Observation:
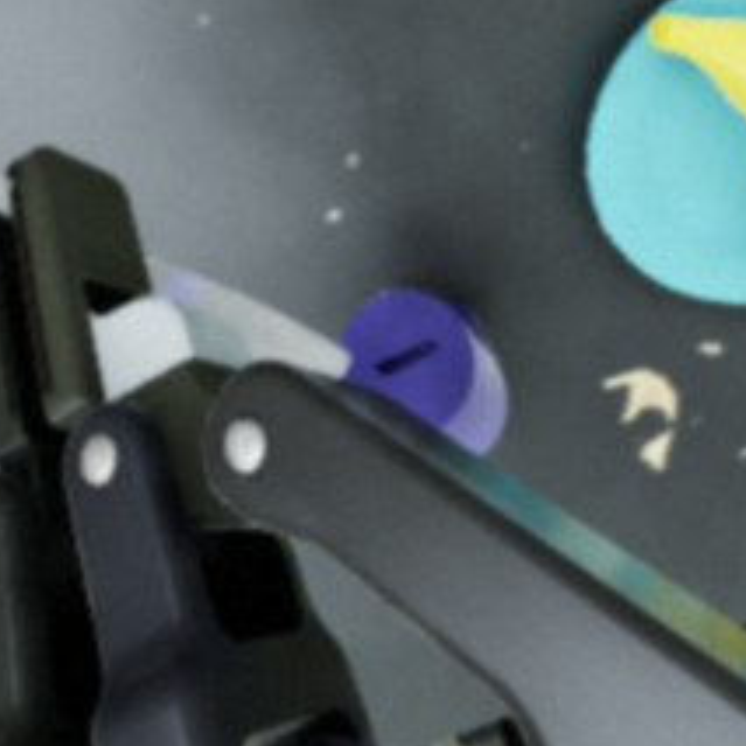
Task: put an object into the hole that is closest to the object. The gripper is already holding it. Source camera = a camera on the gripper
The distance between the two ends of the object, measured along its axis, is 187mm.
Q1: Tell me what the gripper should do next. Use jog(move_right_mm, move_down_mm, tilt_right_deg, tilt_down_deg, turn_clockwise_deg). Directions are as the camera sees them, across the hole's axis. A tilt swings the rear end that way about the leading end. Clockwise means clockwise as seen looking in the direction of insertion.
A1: jog(10.9, -7.2, 10, 5, 0)
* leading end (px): (329, 379)
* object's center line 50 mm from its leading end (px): (185, 291)
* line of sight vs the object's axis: 34°
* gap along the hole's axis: 19.4 mm
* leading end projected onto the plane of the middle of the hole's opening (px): (358, 399)
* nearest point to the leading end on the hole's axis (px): (376, 336)
